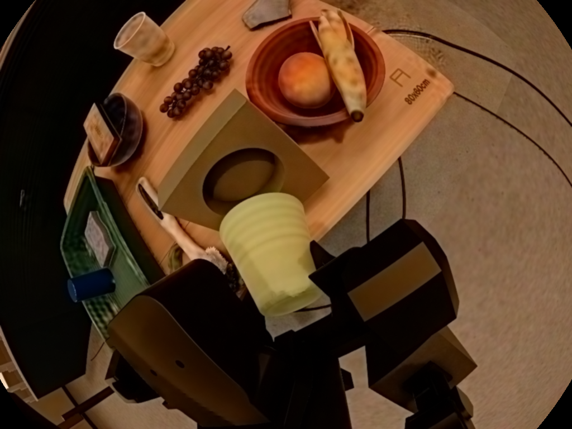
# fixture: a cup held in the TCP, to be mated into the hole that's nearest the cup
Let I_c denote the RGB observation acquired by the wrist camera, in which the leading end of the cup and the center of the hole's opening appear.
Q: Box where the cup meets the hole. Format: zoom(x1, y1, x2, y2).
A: zoom(150, 80, 440, 370)
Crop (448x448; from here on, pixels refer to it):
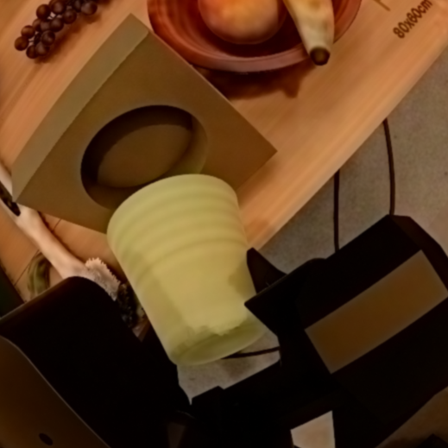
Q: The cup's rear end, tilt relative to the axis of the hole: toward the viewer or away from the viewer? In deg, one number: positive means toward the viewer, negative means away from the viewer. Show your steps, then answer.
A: If it were straight, the cup would be seen about 53° from end-on
It's seen about 54° from end-on
Its rear end leans 54 - 53 = 1° away from the viewer, so its leading end points toward the viewer
=> -1
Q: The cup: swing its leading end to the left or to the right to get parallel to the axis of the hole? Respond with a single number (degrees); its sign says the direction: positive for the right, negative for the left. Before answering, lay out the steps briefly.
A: Leading end at [173, 223]
50 mm back along its center line: [203, 298]
If it were straight, that would be at [209, 294]
The difference has a component of 7.7 px to the left
At about 1.96 px/mm, that's 7.7 / 1.96 = 3.9 mm
Its rear end leans asin(3.9 / 50) = 4° that way, so its leading end points to the right
=> -4
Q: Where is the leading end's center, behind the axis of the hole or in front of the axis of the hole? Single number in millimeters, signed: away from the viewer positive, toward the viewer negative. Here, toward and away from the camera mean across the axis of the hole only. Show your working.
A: Leading end at [173, 223], hole at [146, 164]
Gap along the axis ≈ 33.8 mm
Pushed straight in, it lands at [155, 186]
Its miss has a component of 23.5 px away from the viewer
Scale that way ≈ 1.14 px/mm
Offset = 23.5 / 1.14 = 20.6 mm
=> 20.6
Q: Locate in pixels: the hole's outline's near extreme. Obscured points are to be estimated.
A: [122, 113]
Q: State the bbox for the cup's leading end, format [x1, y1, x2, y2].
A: [106, 173, 236, 263]
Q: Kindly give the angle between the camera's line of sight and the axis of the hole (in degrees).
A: 43 degrees
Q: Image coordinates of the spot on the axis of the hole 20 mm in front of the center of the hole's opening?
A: [157, 185]
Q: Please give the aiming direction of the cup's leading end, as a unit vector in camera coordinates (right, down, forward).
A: [-0.35, -0.73, 0.58]
